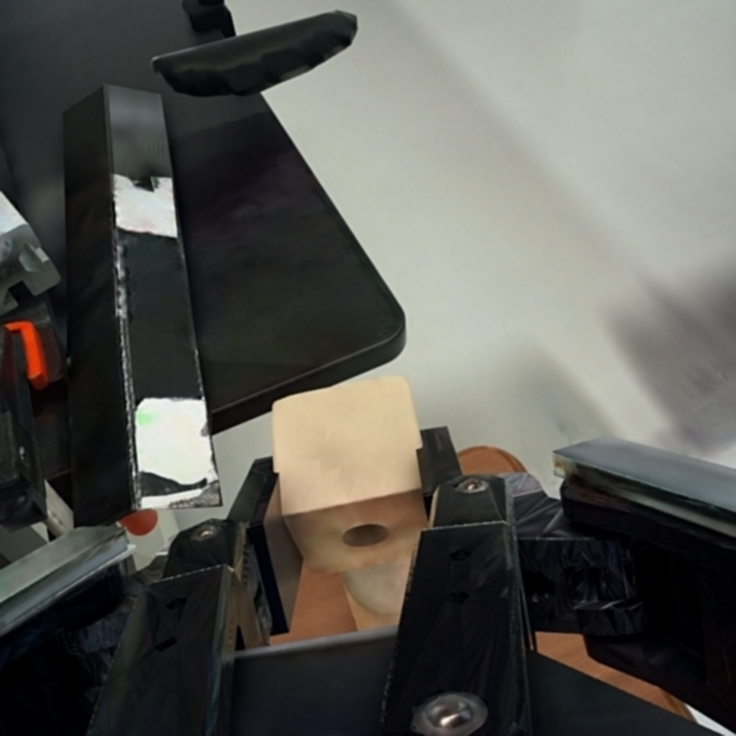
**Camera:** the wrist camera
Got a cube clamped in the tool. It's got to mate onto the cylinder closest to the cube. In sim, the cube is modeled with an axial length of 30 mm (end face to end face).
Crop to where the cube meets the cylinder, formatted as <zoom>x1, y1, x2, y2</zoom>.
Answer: <zoom>210, 360, 490, 640</zoom>
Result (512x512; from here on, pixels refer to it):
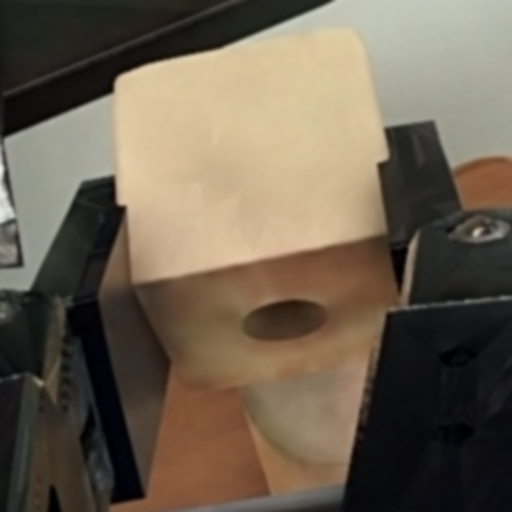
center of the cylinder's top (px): (340, 361)
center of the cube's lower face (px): (290, 271)
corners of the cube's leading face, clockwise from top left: (166, 198), (388, 155), (428, 352), (183, 398)
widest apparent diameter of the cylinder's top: 211 px
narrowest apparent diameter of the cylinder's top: 200 px
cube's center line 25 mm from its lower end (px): (255, 169)
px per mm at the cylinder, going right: 7.3
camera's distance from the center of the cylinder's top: 19.4 cm
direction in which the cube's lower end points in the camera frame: [0.16, 0.60, 0.78]
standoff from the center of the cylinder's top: 23.1 mm
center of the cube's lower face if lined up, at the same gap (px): (329, 287)
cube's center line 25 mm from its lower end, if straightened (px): (271, 169)
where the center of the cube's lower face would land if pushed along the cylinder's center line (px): (304, 346)
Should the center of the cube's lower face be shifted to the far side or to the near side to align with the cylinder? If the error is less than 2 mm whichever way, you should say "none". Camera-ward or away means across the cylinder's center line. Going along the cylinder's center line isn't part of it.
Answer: near side
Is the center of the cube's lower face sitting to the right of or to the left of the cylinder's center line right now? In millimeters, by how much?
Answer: left, 4.4 mm
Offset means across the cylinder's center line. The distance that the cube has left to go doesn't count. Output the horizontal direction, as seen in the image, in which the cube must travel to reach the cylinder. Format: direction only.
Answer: right
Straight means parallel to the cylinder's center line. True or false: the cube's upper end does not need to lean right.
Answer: false
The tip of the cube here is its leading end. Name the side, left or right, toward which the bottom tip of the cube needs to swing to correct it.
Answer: left
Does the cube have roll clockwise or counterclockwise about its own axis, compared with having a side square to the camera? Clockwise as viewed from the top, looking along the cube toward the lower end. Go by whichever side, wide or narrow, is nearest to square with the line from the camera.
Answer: clockwise
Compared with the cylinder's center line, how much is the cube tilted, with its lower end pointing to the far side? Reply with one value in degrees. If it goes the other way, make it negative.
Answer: -1
